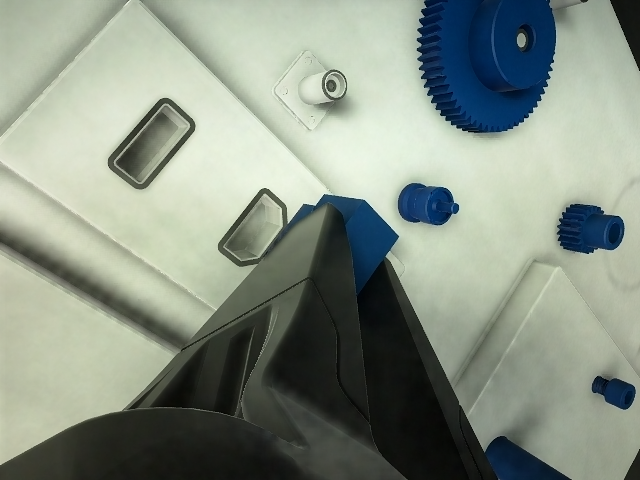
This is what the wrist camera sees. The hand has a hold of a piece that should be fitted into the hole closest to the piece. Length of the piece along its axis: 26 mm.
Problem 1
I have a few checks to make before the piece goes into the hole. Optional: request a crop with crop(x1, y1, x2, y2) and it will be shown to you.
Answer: crop(200, 150, 360, 310)
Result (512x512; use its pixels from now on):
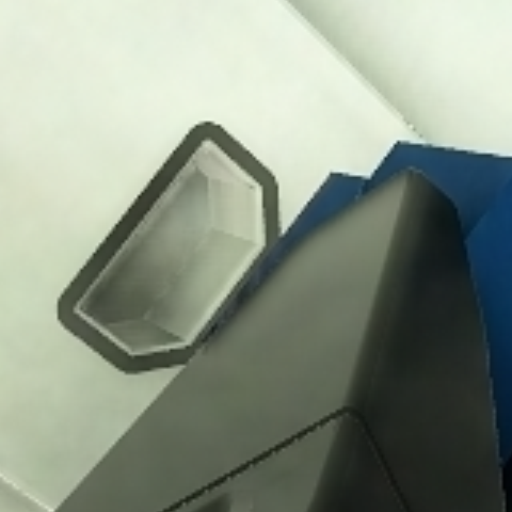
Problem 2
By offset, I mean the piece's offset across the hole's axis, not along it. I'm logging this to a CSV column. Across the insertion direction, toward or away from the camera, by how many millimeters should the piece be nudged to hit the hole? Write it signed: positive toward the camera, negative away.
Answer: -0.8
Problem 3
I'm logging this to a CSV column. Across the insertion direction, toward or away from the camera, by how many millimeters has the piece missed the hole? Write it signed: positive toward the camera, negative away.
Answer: 0.8
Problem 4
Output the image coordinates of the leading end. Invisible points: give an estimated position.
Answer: (302, 287)
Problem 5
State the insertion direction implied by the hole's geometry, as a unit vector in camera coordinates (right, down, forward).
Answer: [-0.49, -0.16, 0.86]
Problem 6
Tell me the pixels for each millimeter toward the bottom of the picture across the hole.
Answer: 11.0
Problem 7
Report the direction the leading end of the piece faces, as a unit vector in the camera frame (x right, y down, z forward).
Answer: [-0.49, -0.15, 0.86]
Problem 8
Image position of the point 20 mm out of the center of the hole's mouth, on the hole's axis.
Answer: (279, 296)
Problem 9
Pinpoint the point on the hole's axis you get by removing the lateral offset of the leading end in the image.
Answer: (305, 306)
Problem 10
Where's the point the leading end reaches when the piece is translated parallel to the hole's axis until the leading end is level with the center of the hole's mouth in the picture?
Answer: (182, 243)
